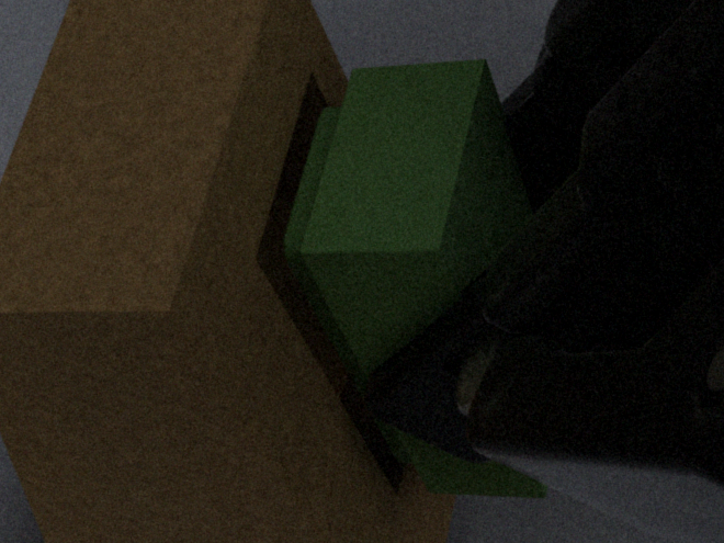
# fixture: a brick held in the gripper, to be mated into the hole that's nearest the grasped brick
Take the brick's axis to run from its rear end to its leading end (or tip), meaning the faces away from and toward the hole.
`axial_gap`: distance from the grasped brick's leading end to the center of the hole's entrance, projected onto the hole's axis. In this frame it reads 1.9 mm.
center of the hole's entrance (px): (357, 299)
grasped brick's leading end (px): (364, 296)
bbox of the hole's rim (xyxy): [255, 70, 436, 495]
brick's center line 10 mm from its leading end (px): (426, 296)
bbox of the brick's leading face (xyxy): [277, 97, 432, 470]
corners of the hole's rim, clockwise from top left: (311, 70), (436, 329), (397, 495), (255, 259)
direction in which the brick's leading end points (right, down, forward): [-0.90, -0.05, 0.44]
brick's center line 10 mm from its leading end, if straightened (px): (426, 296)
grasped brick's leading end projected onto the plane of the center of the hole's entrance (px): (352, 297)
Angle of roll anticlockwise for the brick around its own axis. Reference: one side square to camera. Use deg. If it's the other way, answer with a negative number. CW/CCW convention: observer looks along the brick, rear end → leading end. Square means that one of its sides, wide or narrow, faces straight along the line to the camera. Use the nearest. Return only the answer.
-36
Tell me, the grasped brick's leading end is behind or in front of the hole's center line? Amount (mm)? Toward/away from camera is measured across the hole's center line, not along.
in front, 1.9 mm
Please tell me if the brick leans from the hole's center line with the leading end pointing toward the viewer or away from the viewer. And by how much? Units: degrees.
0 deg
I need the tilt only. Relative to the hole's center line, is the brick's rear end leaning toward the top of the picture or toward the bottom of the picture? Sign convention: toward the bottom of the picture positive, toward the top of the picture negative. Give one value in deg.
0
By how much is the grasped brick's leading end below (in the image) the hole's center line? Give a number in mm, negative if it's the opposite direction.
-0.3
